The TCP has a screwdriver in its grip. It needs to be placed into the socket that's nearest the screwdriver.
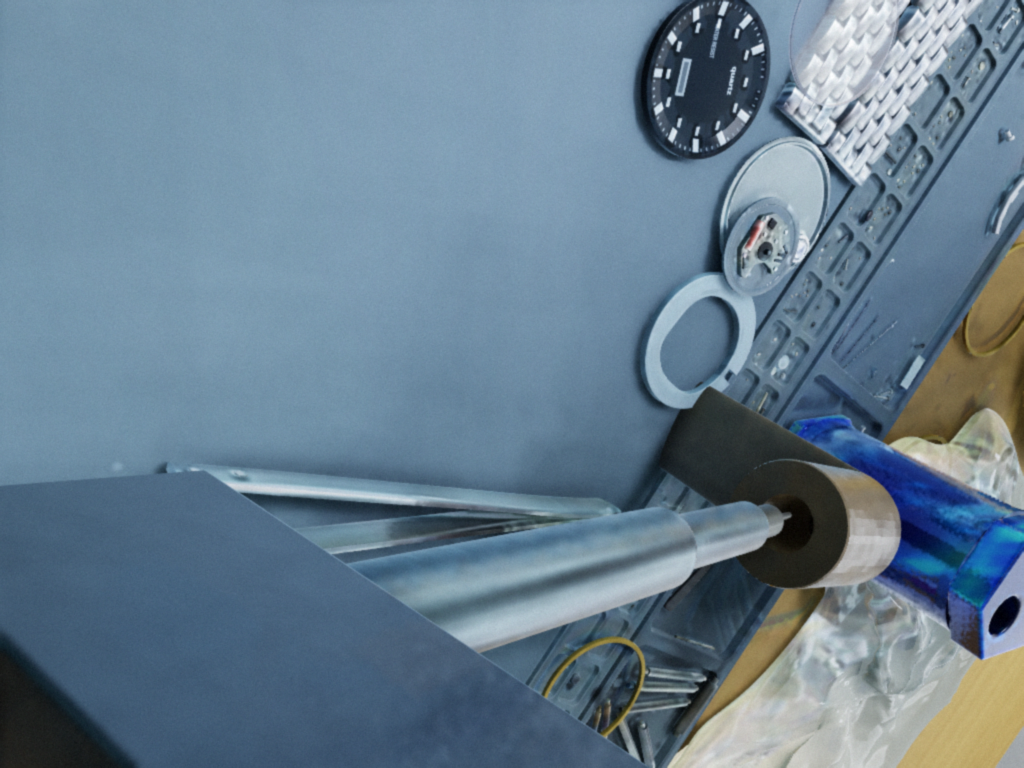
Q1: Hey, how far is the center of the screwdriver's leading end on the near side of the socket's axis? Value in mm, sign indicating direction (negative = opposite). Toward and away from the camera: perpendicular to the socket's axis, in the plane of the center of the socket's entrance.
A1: +3.7
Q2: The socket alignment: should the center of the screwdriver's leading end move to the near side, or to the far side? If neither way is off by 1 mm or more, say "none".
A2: Far side
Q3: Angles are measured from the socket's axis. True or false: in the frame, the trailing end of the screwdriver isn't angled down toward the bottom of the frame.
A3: False
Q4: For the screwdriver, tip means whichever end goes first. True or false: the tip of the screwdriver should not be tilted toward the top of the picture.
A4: True
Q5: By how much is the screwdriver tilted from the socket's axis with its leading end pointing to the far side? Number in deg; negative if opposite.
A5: +2
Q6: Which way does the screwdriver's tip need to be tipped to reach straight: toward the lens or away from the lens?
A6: Toward the lens, by 2°.
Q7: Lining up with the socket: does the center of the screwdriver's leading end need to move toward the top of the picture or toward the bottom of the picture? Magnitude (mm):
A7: Down, 1.5 mm
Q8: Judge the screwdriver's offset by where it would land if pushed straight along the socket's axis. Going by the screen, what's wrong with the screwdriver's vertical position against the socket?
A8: It's high
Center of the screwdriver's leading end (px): [789, 515]
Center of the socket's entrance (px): [784, 523]
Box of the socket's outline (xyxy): [757, 493, 813, 553]
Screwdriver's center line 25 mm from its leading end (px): [727, 530]
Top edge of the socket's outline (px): [785, 493]
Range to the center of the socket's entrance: 18.7 cm
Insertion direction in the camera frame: [0.61, 0.13, 0.79]
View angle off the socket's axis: 22°
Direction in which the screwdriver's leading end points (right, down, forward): [0.59, 0.01, 0.81]
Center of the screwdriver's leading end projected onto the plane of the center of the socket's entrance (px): [805, 516]
